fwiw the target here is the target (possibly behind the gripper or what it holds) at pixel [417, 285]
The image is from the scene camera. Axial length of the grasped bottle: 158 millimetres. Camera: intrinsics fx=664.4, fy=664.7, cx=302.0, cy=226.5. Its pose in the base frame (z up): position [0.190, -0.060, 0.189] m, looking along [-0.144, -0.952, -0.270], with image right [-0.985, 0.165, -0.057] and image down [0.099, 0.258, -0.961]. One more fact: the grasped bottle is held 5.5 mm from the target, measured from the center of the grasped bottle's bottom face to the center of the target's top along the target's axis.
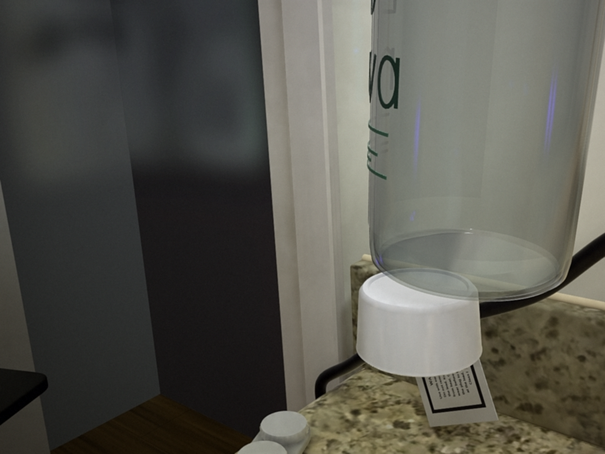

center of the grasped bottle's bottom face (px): [465, 263]
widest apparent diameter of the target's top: 117 px
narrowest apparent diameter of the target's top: 41 px
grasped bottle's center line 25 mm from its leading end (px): [472, 179]
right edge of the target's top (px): [477, 286]
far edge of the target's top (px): [419, 266]
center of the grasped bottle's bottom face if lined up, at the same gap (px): [417, 267]
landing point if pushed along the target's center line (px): [465, 281]
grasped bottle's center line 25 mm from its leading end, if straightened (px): [466, 178]
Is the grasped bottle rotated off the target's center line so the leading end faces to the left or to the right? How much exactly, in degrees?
4° left
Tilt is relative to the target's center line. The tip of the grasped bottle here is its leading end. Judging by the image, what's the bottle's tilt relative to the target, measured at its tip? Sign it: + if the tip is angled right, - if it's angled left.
-4°
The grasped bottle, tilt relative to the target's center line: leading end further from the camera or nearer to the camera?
further
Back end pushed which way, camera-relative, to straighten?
Away from the camera.
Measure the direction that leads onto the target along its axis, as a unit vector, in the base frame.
[0.00, 0.00, -1.00]
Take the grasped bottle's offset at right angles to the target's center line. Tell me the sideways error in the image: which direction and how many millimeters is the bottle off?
Right, 13.6 mm
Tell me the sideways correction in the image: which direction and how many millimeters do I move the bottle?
Left, 13.6 mm
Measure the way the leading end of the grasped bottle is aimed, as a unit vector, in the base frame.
[0.05, -0.06, -1.00]
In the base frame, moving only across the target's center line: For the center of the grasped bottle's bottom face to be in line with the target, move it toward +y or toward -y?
-y
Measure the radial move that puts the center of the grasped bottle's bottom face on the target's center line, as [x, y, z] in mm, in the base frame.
[14.1, -1.2, 0.0]
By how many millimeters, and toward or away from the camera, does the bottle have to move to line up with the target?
3.9 mm toward the camera.
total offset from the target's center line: 14.2 mm
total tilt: 4°
